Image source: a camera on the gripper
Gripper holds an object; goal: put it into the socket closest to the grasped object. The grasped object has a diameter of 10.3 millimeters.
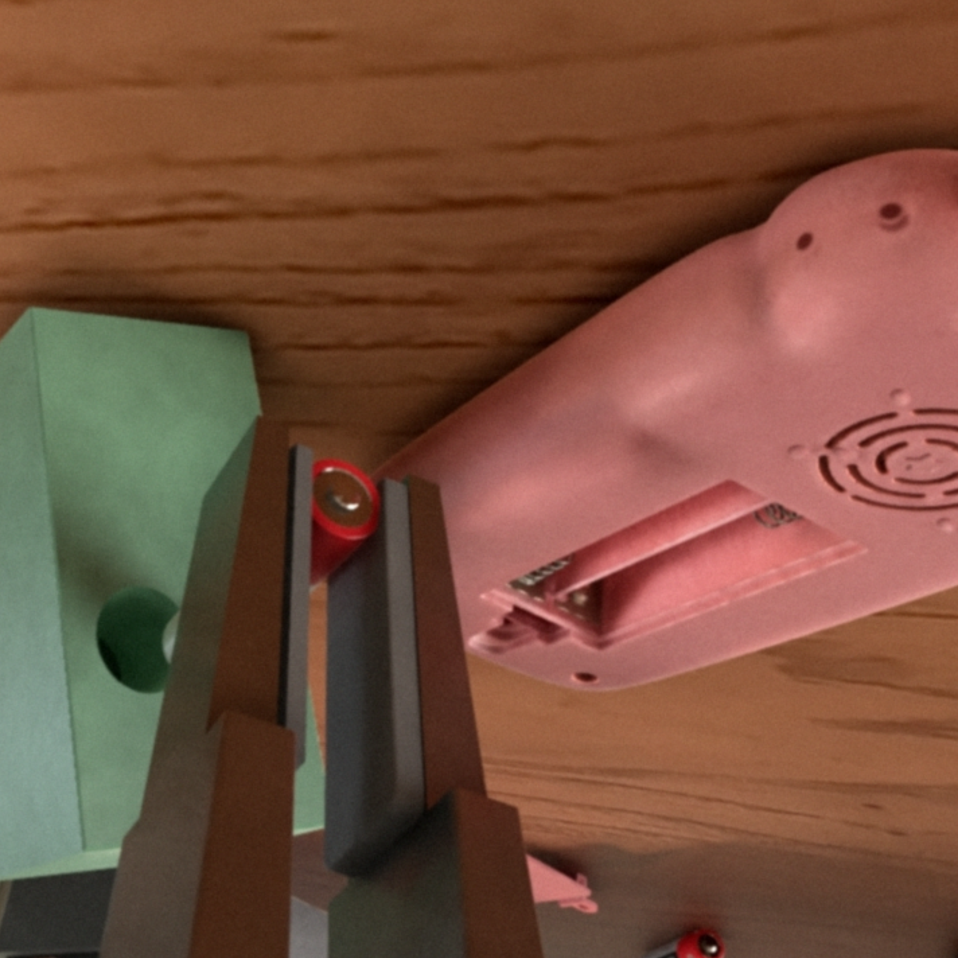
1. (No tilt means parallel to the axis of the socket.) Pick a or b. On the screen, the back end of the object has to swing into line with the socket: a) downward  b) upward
a

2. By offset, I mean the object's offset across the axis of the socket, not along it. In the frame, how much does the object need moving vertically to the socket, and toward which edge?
4.4 mm, toward the top edge

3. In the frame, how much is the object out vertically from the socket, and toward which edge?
4.4 mm, toward the bottom edge

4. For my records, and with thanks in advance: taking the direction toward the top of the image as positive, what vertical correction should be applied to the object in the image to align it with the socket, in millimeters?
+4.4 mm

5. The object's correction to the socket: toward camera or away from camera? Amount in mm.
Toward camera, 4.4 mm.

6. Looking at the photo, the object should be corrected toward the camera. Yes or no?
Yes

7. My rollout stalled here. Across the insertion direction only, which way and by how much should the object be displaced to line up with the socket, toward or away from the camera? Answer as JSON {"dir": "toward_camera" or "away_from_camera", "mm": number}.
{"dir": "toward_camera", "mm": 4.4}
